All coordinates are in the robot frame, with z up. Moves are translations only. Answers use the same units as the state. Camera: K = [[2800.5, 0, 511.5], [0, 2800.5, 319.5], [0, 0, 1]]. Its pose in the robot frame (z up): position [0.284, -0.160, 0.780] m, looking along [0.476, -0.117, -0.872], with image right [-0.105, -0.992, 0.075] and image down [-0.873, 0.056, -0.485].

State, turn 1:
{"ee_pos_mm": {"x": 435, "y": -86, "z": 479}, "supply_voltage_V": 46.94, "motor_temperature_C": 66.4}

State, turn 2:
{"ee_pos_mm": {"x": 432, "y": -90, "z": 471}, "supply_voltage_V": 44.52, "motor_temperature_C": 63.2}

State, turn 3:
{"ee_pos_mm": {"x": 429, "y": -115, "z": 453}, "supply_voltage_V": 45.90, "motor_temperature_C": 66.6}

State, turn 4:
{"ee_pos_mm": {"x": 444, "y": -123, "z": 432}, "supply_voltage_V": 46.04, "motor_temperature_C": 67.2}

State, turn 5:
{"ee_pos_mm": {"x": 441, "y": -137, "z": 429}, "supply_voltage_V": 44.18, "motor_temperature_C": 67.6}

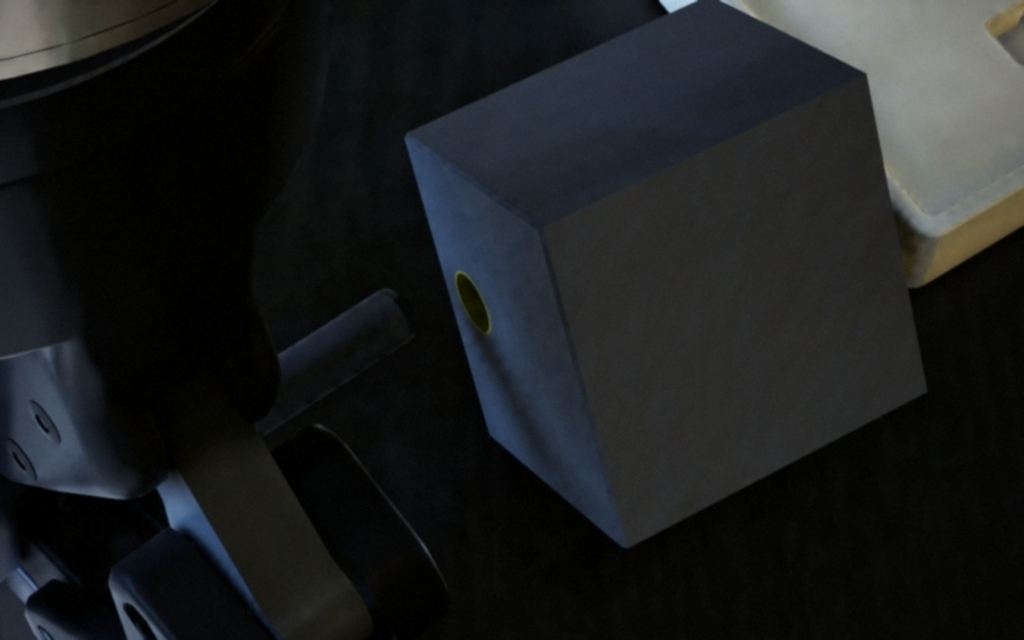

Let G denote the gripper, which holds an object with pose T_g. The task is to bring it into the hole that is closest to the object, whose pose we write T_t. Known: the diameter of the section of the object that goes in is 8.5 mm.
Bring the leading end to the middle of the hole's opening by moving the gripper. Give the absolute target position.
{"x": 440, "y": -146, "z": 430}

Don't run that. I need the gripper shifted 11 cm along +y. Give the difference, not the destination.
{"x": 0, "y": 110, "z": 0}

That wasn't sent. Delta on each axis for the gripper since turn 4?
{"x": -3, "y": -14, "z": -3}
